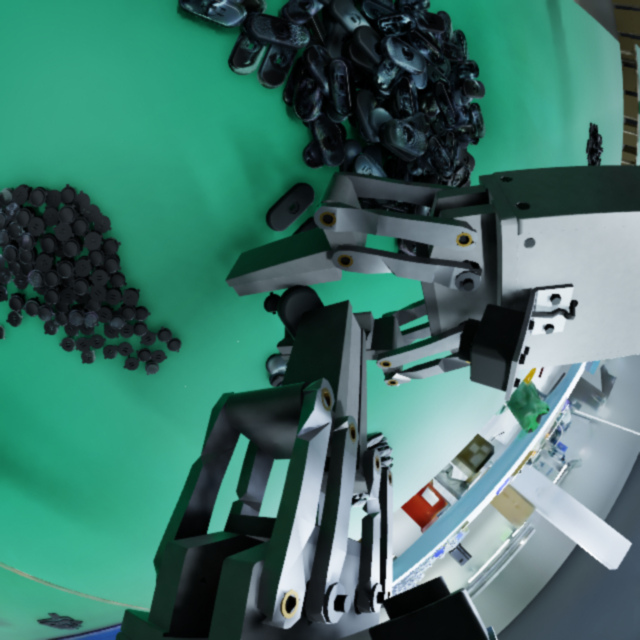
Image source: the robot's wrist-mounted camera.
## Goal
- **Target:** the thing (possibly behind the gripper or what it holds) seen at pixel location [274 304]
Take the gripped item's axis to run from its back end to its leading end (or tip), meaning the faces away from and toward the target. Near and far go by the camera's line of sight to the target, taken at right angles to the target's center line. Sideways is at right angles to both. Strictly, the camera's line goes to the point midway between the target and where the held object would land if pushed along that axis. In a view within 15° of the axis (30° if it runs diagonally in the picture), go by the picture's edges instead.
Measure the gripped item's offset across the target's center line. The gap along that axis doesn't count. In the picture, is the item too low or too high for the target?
It's too high in the picture.
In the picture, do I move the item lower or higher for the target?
Move it lower in the picture.
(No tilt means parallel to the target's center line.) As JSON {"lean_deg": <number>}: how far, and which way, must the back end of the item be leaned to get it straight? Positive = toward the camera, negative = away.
{"lean_deg": -5}
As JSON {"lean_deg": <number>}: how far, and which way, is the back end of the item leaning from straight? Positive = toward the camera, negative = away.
{"lean_deg": 5}
